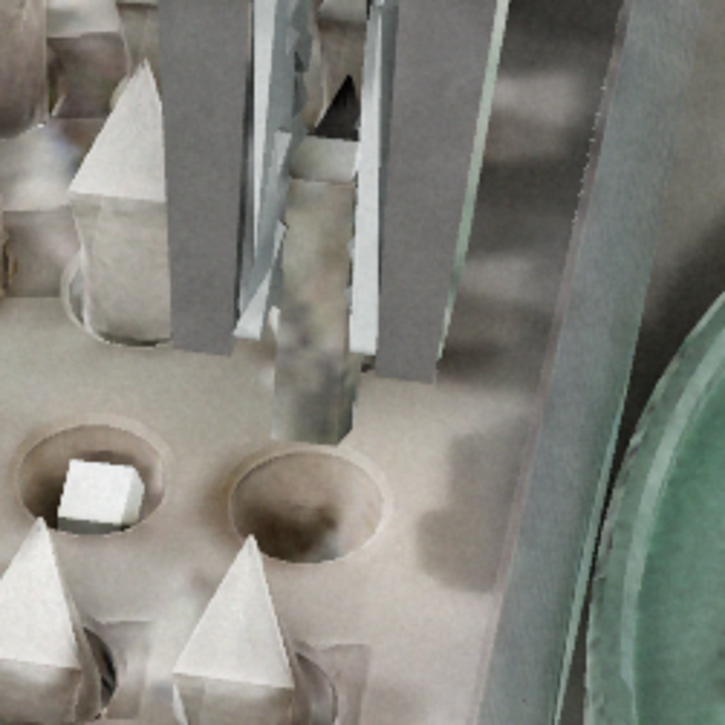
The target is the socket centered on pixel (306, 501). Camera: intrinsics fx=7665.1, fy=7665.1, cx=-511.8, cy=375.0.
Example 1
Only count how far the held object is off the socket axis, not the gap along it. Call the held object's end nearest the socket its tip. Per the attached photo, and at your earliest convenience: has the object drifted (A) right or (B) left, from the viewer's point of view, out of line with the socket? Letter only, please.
A

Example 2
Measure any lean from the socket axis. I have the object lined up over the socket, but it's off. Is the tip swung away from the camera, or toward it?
Toward the camera.

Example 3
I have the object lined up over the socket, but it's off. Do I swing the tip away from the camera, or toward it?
Away from the camera.

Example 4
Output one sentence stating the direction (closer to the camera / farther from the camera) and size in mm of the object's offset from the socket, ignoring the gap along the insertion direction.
The object is 6.0 mm closer to the camera.

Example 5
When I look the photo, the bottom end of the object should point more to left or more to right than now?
right
